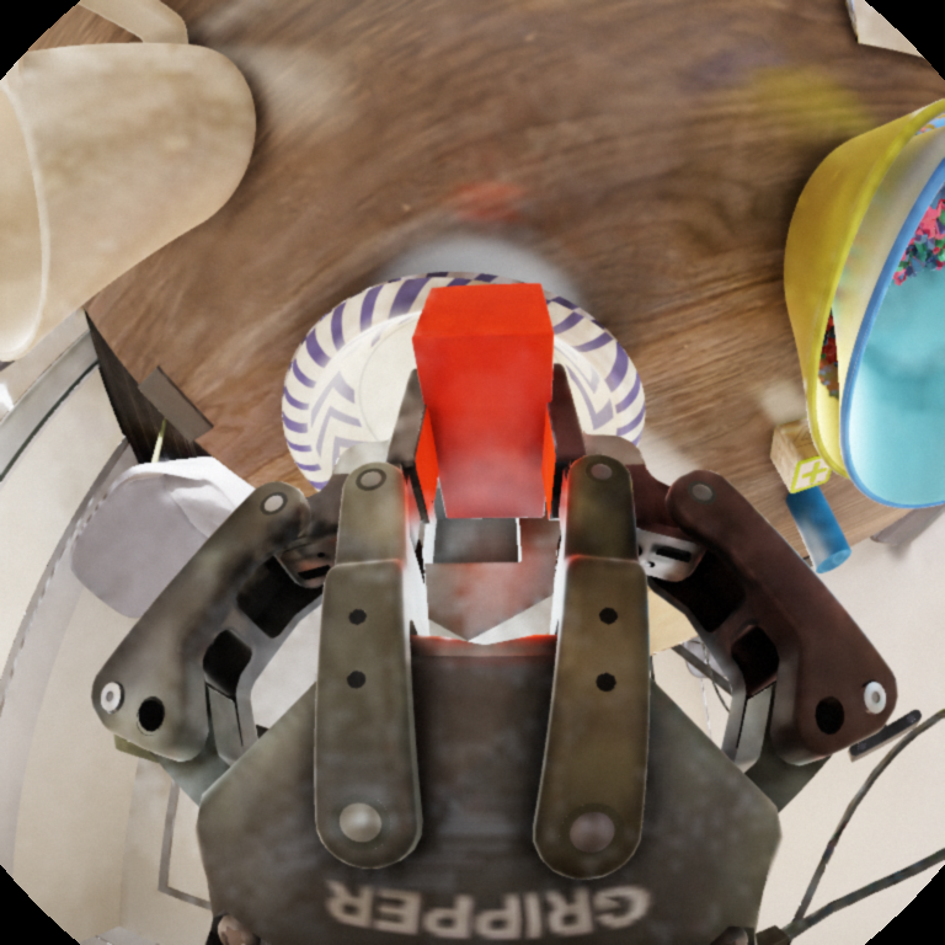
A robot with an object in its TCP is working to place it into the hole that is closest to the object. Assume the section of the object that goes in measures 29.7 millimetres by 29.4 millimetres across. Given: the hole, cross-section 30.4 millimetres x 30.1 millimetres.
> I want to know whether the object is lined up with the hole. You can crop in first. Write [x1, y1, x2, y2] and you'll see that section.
[310, 190, 710, 590]
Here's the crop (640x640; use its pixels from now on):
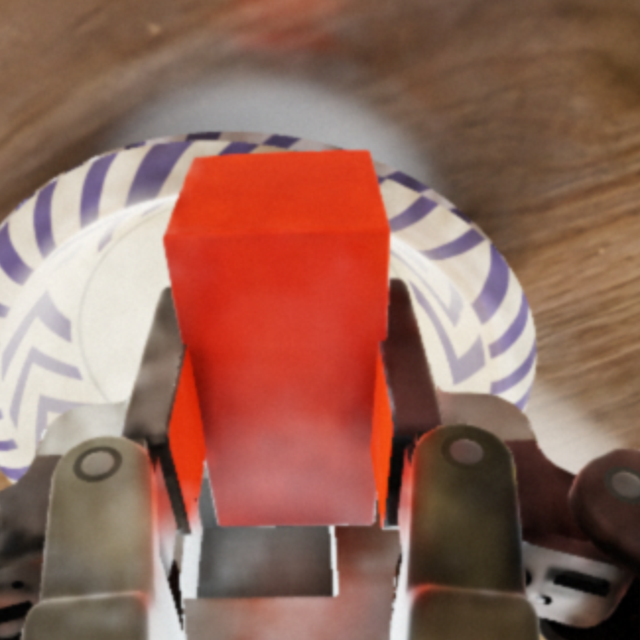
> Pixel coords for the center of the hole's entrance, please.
[259, 533]
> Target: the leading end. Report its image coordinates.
[296, 470]
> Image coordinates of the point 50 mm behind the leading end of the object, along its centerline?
[281, 245]
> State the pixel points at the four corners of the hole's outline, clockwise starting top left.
[191, 478], [332, 474], [338, 596], [176, 598]
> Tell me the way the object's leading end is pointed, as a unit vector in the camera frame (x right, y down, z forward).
[0.08, 0.70, 0.71]
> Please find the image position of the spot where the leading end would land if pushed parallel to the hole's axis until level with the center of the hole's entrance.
[297, 495]
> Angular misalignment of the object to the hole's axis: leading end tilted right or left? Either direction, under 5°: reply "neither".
neither
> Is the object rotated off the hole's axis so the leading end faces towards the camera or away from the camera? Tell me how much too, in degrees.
towards, 1°
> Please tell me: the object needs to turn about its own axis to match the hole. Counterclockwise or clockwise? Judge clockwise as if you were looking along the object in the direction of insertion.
counterclockwise
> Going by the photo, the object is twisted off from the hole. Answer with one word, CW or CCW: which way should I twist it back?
CCW
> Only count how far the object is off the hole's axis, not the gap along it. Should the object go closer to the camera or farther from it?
Closer
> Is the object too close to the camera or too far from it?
Too far
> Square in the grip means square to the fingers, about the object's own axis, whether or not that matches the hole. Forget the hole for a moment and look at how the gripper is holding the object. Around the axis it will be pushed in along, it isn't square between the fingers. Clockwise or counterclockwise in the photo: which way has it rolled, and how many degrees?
clockwise, 2 degrees
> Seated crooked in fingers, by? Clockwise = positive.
+2°
